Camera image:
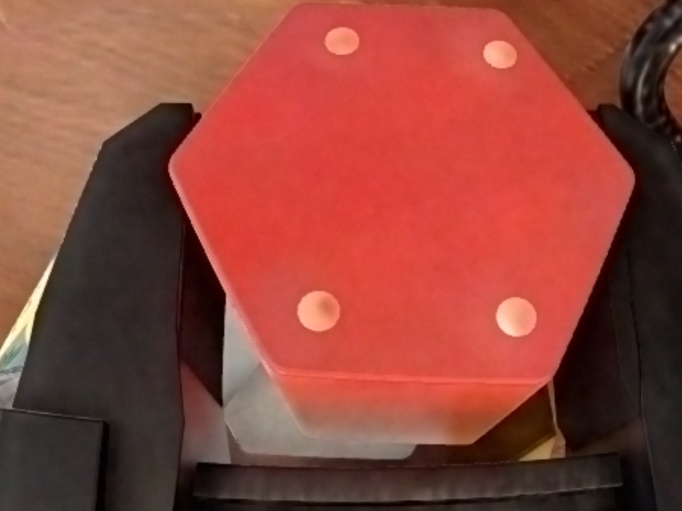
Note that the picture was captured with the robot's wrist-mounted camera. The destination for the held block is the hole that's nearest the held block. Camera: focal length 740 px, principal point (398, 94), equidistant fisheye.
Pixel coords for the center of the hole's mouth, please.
(328, 339)
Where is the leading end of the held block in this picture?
(387, 307)
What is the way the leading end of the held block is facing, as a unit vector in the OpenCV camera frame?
[-0.06, 0.56, 0.83]
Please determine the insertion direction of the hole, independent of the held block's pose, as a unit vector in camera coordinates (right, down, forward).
[0.05, 0.78, 0.62]
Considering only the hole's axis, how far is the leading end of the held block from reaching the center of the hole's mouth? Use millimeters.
8 mm
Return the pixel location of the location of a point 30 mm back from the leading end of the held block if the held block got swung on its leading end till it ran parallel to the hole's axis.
(370, 143)
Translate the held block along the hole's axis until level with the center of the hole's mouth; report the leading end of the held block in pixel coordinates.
(391, 341)
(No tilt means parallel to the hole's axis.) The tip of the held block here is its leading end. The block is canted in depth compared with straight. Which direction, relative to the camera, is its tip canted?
Away from the camera
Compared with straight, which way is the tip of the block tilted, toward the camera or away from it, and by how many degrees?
Away from the camera, 18°
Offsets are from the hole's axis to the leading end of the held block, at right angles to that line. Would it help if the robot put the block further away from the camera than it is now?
Yes
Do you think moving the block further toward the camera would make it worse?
Yes
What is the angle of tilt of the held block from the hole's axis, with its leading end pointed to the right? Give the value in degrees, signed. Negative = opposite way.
-3
